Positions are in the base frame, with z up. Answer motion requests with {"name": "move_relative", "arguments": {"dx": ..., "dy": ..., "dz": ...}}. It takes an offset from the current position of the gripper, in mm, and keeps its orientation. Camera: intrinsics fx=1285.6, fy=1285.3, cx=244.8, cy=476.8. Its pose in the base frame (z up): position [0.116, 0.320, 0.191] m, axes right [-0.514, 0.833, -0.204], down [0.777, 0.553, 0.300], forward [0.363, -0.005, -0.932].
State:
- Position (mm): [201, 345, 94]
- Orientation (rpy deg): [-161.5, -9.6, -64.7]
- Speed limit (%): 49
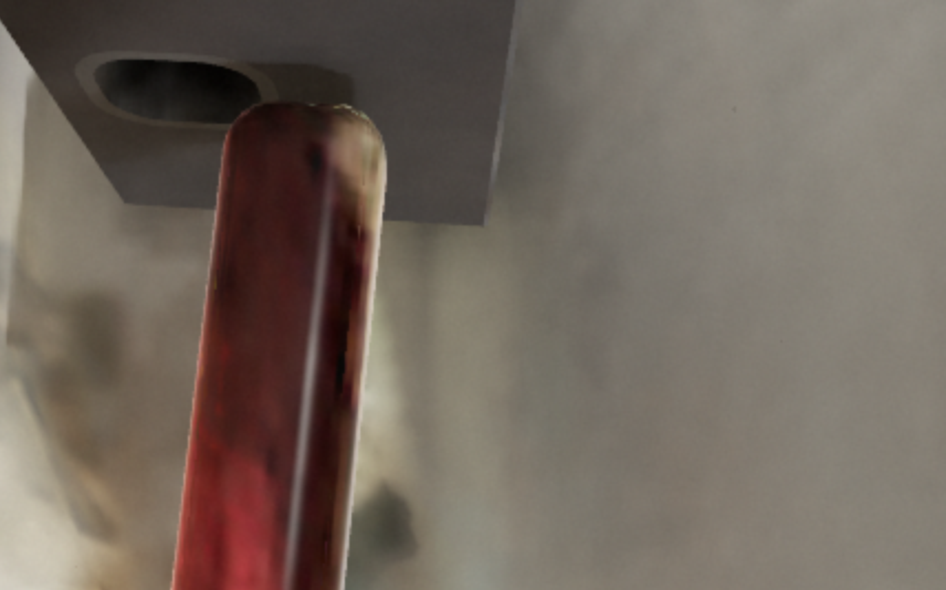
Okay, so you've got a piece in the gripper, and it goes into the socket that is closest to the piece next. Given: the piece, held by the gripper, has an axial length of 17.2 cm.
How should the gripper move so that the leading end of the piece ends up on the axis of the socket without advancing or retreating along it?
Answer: {"name": "move_relative", "arguments": {"dx": 8, "dy": -11, "dz": -3}}
